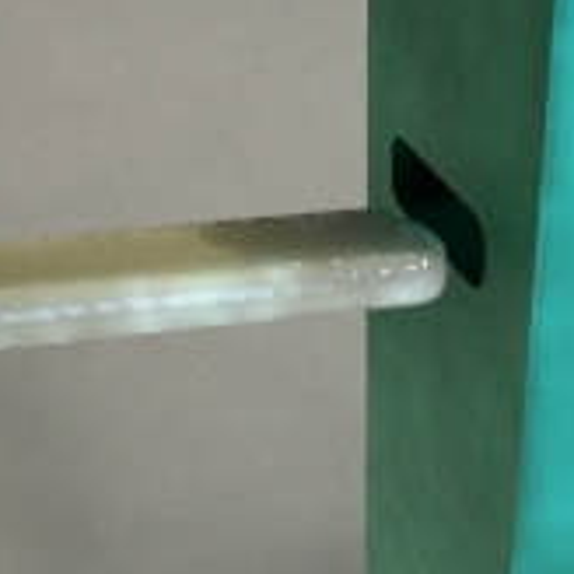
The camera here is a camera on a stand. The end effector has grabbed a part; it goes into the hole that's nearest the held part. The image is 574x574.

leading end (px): (433, 248)
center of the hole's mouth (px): (436, 211)
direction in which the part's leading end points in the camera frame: [0.89, -0.16, 0.43]
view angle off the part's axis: 66°
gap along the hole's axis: 1.3 mm
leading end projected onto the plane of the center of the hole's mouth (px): (452, 244)

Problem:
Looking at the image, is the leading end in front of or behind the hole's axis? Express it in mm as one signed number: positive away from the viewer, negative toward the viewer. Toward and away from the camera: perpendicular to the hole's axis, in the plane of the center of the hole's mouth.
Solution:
-1.4

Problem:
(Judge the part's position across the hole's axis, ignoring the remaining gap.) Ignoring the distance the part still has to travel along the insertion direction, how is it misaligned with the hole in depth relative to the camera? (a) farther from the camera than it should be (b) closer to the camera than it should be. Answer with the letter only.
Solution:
b

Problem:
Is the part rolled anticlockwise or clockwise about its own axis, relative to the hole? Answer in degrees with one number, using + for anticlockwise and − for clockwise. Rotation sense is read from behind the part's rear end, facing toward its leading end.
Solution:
12

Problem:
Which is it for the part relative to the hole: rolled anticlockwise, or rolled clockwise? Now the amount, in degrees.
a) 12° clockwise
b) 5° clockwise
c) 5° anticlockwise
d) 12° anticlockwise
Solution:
d

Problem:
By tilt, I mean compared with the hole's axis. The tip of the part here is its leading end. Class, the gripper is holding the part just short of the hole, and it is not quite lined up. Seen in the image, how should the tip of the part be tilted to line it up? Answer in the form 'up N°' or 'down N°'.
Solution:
up 6°

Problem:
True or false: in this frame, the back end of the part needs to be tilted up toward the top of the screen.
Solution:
False
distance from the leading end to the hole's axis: 2.7 mm
